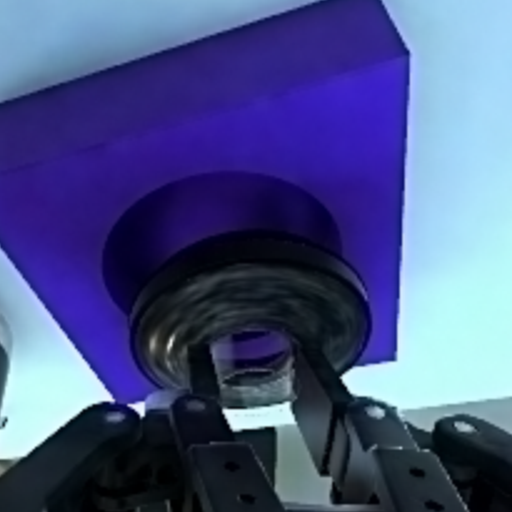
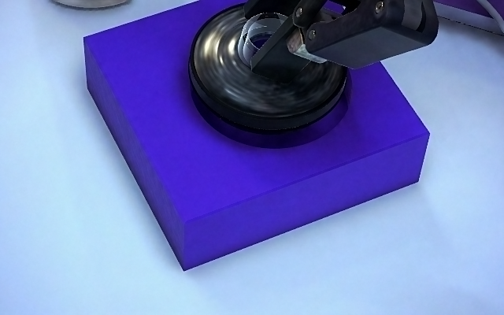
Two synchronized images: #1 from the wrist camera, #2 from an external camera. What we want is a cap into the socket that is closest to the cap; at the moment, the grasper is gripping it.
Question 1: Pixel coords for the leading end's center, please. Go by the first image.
[244, 310]
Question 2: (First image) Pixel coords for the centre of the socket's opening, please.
[220, 272]
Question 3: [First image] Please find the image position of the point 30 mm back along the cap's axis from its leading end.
[252, 384]
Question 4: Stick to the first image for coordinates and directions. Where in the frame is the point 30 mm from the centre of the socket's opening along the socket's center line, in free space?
[226, 342]
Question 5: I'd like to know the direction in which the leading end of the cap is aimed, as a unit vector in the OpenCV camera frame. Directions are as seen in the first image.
[0.00, -0.79, 0.62]
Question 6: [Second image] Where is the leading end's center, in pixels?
[266, 79]
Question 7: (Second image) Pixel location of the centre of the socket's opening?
[271, 83]
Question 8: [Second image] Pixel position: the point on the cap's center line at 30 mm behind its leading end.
[271, 38]
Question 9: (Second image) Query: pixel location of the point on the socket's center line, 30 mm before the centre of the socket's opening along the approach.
[274, 44]
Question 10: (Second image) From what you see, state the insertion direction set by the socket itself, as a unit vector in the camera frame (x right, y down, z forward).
[-0.05, 0.60, 0.80]
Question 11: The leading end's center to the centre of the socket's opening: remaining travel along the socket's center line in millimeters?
13 mm
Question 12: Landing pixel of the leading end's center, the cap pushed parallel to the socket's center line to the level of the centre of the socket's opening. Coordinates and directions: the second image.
[265, 96]
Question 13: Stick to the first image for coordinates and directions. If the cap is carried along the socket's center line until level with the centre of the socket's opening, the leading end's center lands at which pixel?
[241, 281]
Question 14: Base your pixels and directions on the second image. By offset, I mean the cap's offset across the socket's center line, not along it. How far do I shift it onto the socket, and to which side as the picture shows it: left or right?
3 mm to the right
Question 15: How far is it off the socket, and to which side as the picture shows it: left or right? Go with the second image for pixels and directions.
3 mm to the left
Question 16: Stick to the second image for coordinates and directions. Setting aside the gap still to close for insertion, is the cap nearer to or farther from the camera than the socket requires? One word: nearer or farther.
nearer
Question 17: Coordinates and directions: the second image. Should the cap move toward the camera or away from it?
away
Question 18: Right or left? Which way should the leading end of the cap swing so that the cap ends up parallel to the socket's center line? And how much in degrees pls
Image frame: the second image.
right, 1 degree
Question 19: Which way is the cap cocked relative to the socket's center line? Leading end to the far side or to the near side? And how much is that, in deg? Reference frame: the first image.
far side, 1 degree
